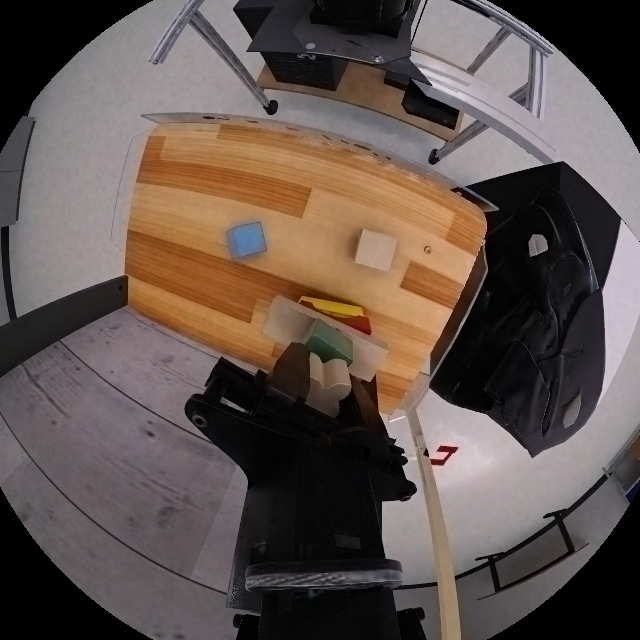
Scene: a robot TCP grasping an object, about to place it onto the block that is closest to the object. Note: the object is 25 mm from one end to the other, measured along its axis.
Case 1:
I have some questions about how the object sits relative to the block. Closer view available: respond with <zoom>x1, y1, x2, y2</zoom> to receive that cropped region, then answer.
<zoom>230, 300, 360, 430</zoom>
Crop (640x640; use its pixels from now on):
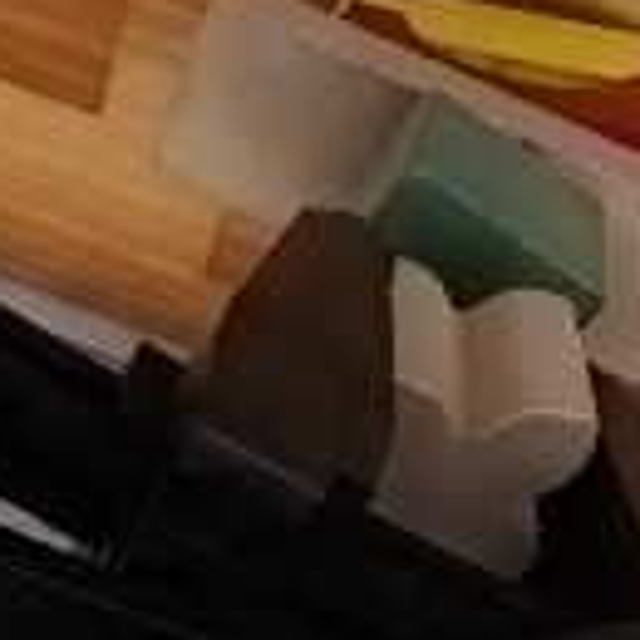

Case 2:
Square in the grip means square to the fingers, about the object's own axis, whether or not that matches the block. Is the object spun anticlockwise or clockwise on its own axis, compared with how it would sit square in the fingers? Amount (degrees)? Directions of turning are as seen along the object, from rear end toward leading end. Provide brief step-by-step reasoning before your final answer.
Across its leading end, its midline runs from (337, 335) to (541, 384)
Square in the fingers, that would run from (350, 308) to (525, 408)
So it's rolled about 18° anticlockwise
=> 18° anticlockwise

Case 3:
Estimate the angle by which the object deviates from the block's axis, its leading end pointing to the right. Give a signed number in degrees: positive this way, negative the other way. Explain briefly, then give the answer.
Leading end at (440, 360)
20 mm back along its center line: (444, 465)
If it were straight, that would be at (418, 466)
The difference has a component of 25.0 px to the right
At about 9.94 px/mm, that's 25.0 / 9.94 = 2.5 mm
Its rear end leans asin(2.5 / 20) = 7° that way, so its leading end points to the left
=> -7

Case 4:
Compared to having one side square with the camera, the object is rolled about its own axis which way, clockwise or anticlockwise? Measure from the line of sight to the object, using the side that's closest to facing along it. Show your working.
Across its leading end, its midline runs from (337, 335) to (541, 384)
Square to the camera, that would run from (334, 363) to (546, 356)
So it's rolled about 18° clockwise
=> Clockwise

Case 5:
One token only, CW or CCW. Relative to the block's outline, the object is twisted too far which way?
CCW
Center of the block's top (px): (444, 322)
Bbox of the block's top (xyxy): [284, 170, 612, 456]
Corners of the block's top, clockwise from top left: (413, 170), (612, 304), (472, 456), (284, 338)
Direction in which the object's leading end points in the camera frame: [-0.02, -0.34, 0.94]
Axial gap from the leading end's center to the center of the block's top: 8.6 mm
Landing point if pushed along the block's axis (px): (448, 322)
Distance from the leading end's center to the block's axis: 0.5 mm
